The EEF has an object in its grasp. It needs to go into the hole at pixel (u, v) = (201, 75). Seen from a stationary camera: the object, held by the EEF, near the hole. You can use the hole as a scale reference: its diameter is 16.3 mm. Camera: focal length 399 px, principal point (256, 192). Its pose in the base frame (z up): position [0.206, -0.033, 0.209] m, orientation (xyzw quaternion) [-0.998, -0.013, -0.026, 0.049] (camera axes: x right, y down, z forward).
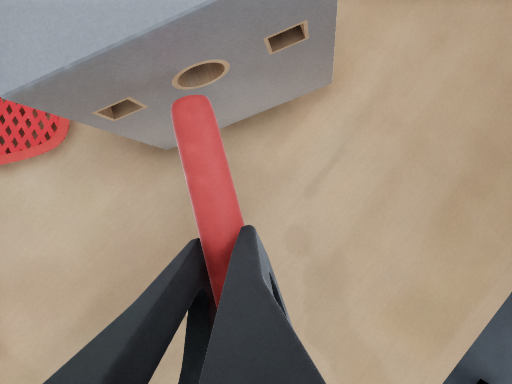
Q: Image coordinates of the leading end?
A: (189, 101)
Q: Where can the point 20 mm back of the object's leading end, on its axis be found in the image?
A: (205, 164)
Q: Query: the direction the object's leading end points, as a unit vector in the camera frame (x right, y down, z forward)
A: [-0.25, -0.96, 0.09]
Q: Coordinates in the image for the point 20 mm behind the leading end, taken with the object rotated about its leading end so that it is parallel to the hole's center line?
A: (211, 163)
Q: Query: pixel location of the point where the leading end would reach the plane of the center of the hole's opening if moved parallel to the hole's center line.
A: (178, 70)
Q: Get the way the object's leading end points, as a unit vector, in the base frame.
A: [-0.28, 0.96, -0.01]
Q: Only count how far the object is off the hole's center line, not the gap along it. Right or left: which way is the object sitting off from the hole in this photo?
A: left
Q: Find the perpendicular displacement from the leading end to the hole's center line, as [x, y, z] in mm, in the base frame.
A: [6.1, 2.3, -9.3]
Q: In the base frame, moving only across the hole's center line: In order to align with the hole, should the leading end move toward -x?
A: No
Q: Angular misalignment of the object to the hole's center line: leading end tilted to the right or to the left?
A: Right
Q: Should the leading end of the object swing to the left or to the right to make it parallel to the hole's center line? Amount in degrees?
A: 5 deg left
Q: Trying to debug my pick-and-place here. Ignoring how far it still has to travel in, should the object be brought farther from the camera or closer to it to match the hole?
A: Farther
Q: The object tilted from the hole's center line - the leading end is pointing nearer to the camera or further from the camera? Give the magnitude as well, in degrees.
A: 1 deg further
